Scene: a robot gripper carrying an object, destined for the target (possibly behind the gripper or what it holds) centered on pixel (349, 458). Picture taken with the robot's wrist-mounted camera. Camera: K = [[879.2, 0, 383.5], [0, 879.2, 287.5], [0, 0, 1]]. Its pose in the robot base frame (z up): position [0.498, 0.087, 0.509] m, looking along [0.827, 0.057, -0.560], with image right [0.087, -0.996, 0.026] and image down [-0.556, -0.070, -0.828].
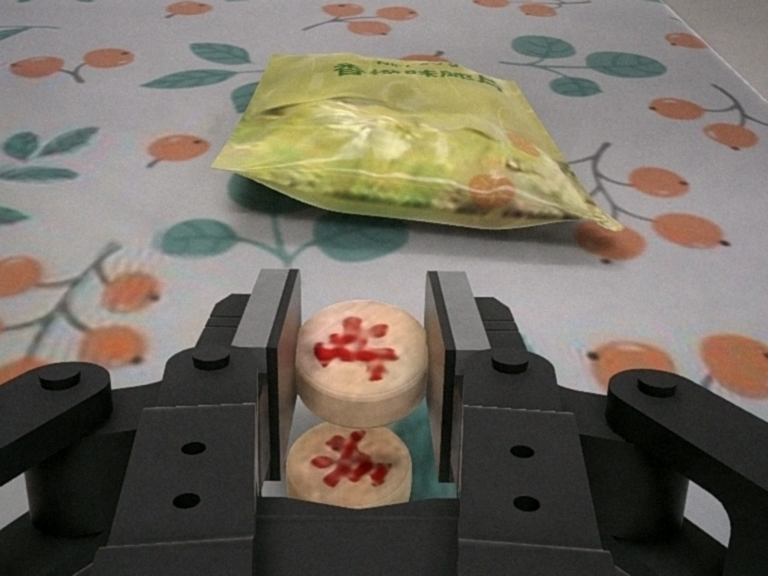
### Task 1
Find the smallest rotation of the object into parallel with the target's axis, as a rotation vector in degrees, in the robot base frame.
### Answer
[0, 7, 0]
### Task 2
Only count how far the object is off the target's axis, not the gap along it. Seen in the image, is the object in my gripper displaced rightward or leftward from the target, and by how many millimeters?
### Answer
Rightward, 2.3 mm
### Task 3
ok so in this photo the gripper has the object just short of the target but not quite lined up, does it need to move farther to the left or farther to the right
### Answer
farther to the left
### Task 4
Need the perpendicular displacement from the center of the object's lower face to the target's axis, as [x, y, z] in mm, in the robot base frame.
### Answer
[-0.3, 2.3, 0.0]
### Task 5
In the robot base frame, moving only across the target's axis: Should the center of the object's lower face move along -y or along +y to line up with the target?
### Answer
+y
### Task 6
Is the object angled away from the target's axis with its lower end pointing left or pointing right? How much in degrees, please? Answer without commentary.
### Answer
0°
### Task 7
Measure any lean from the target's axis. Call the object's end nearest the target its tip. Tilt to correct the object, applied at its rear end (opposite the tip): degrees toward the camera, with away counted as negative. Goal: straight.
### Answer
-7°
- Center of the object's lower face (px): [362, 380]
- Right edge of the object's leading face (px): [429, 380]
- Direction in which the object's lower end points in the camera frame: [-0.02, 0.75, 0.66]
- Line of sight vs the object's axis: 43°
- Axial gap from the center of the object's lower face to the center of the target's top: 20.0 mm
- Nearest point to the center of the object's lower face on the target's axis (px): [349, 380]
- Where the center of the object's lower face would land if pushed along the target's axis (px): [360, 458]
